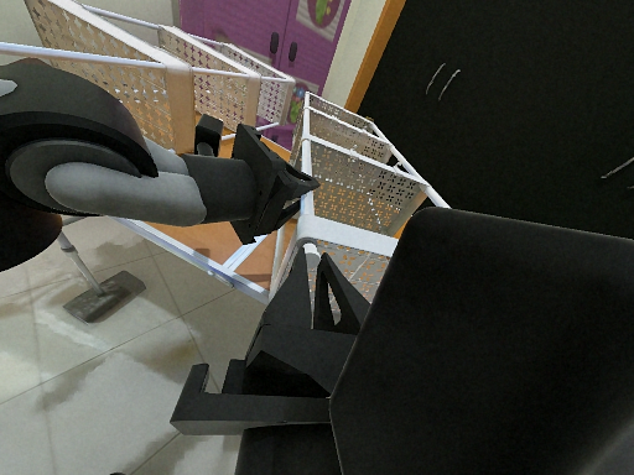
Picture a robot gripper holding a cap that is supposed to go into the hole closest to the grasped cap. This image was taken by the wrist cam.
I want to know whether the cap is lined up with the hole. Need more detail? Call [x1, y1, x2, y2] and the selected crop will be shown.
[250, 180, 380, 310]
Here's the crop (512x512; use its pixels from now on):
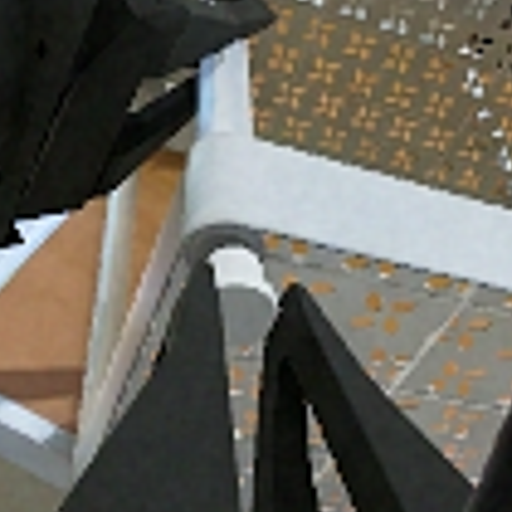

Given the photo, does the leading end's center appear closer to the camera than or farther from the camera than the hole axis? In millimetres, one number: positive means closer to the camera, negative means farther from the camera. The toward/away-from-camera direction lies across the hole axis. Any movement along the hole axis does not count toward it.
-0.6

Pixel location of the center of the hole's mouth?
(224, 255)

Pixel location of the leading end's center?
(232, 267)

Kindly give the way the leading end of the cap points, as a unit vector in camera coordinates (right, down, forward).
[-0.05, -0.60, 0.80]

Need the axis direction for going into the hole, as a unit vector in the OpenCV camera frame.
[-0.04, -0.70, 0.72]

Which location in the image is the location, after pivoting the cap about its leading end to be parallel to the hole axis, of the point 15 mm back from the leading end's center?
(232, 320)

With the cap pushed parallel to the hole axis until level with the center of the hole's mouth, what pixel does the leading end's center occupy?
(232, 256)
